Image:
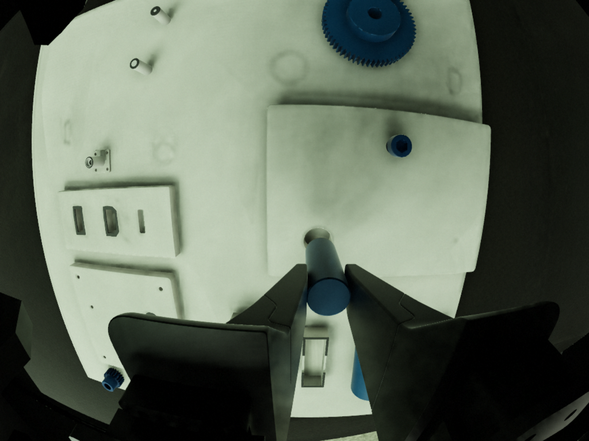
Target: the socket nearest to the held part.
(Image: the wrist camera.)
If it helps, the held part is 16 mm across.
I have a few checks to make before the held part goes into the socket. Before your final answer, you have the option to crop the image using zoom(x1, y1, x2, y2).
zoom(270, 190, 400, 320)
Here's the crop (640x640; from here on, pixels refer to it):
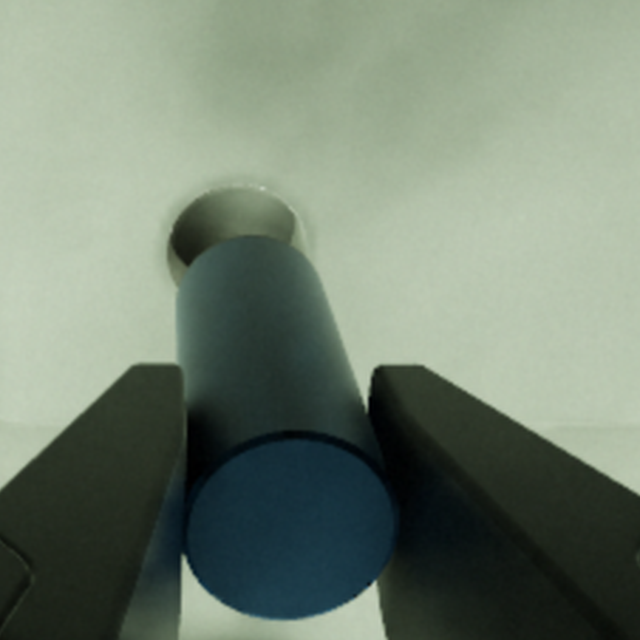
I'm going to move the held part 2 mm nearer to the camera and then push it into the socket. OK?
Not yet. That move goes the wrong way. Move the held part 2 mm further from the camera. Then guide it straight in.
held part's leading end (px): (250, 305)
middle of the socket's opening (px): (237, 252)
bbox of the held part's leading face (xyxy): [175, 233, 324, 374]
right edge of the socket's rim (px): (305, 238)
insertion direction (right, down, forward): [0.02, -0.23, 0.97]
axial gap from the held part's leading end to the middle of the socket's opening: 25 mm
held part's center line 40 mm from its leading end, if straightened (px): (284, 475)
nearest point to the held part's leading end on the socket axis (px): (251, 321)
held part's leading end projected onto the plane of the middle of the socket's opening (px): (236, 238)
